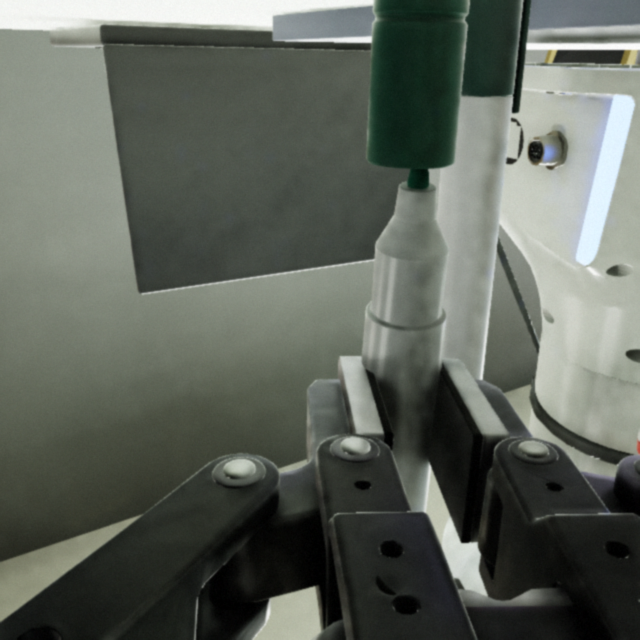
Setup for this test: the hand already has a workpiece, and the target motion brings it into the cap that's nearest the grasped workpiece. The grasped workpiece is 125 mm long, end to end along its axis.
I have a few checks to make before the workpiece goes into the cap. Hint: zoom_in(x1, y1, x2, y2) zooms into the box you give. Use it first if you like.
zoom_in(320, 120, 500, 300)
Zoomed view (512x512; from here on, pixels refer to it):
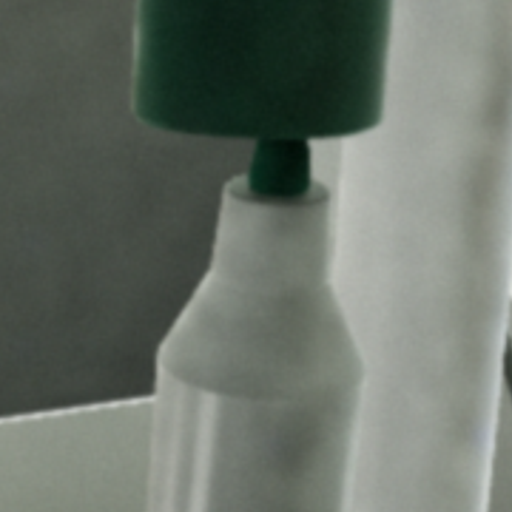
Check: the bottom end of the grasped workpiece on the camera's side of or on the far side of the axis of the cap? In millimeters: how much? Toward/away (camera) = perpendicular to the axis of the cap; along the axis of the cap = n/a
0.3 mm to the far side
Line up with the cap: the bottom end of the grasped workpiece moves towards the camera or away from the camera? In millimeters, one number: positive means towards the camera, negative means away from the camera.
0.3
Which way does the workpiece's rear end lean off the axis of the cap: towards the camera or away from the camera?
away
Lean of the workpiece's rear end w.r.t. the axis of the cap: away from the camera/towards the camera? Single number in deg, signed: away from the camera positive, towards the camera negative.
7
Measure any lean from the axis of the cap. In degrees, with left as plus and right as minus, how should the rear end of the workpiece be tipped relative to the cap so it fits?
-2°
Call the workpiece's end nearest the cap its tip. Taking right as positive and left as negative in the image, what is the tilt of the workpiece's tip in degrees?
2°
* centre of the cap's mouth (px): x=256, y=119
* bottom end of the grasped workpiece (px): x=284, y=127
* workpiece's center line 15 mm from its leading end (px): x=264, y=345
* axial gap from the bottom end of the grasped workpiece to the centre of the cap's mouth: 0.5 mm
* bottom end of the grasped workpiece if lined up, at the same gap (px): x=255, y=127
